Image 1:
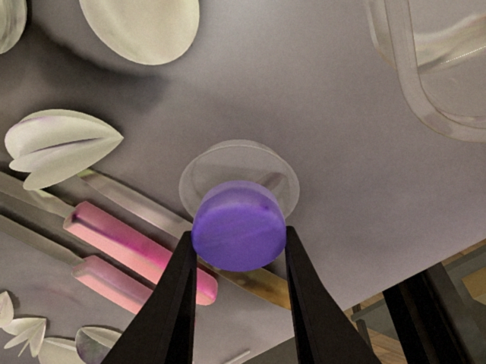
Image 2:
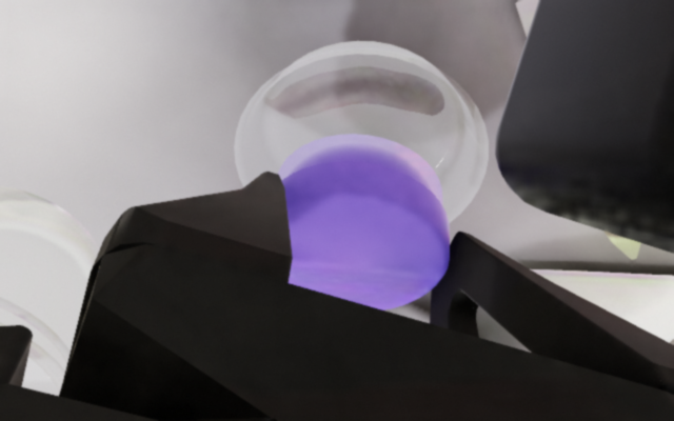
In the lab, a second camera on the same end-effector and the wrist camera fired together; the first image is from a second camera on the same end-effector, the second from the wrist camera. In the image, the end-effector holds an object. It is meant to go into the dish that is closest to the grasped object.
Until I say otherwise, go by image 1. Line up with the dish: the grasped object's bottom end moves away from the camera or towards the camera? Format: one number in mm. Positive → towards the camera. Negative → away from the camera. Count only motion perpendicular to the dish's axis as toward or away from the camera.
0
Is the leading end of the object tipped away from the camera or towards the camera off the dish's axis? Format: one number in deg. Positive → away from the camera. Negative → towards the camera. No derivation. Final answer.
7
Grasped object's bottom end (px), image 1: (239, 213)
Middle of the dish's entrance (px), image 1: (239, 194)
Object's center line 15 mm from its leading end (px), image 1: (239, 235)
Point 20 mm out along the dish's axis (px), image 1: (238, 224)
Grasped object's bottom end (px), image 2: (358, 195)
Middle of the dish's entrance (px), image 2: (360, 159)
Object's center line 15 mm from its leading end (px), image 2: (352, 246)
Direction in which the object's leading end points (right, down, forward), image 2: [0.10, -0.74, 0.67]
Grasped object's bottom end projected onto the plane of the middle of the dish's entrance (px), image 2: (359, 159)
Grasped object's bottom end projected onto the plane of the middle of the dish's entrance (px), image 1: (239, 194)
